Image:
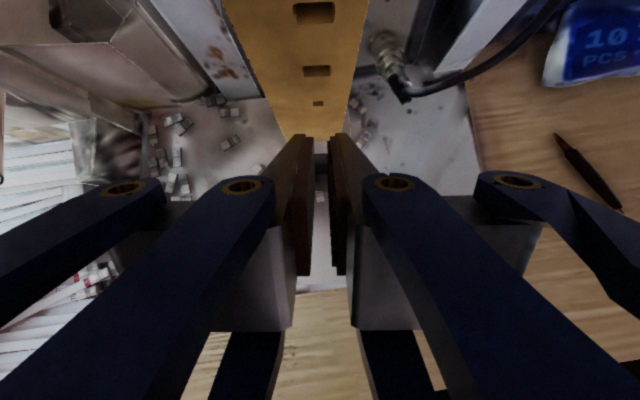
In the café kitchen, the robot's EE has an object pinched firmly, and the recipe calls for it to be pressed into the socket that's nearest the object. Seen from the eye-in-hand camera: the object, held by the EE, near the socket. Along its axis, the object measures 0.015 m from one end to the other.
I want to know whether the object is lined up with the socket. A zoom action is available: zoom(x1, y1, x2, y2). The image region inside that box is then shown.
zoom(230, 40, 430, 240)
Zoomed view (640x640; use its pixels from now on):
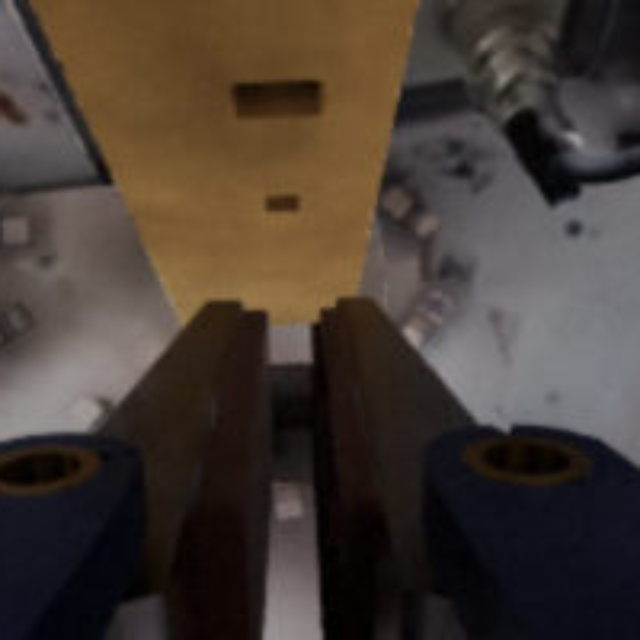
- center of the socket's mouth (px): [277, 100]
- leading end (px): [288, 364]
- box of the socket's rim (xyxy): [226, 79, 327, 119]
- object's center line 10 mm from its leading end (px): [291, 442]
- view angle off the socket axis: 59 deg
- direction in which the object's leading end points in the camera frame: [-0.04, -1.00, 0.00]
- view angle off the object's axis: 80 deg
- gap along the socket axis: 33.3 mm
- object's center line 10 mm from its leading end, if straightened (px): [291, 441]
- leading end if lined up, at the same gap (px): [288, 357]
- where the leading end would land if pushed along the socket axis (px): [278, 114]
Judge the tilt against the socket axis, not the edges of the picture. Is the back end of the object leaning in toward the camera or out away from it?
away
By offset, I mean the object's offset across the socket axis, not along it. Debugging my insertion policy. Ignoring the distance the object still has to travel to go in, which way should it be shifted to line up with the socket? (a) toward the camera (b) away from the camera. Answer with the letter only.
a
